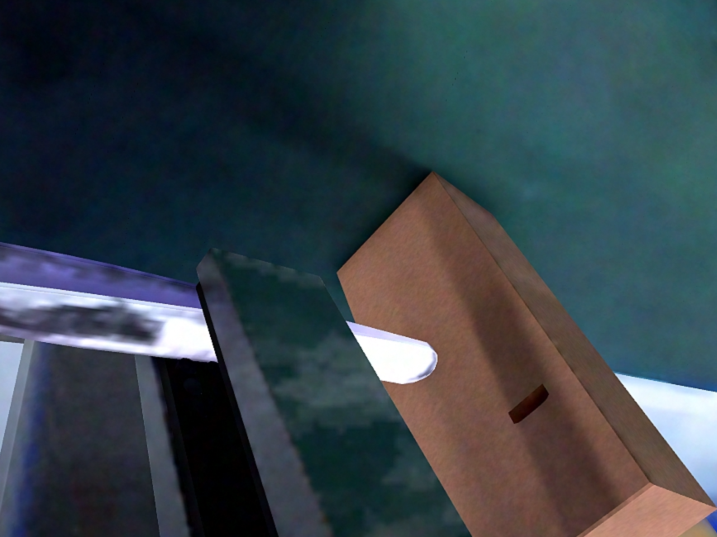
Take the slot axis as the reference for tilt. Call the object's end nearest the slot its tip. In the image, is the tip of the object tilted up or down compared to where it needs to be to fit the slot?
up
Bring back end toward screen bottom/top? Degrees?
Toward screen top, 8°
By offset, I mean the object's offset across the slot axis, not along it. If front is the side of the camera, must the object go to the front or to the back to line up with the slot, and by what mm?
To the front, 5.8 mm.
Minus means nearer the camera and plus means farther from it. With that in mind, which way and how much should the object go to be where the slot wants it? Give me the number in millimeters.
-5.8 mm
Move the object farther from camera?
No
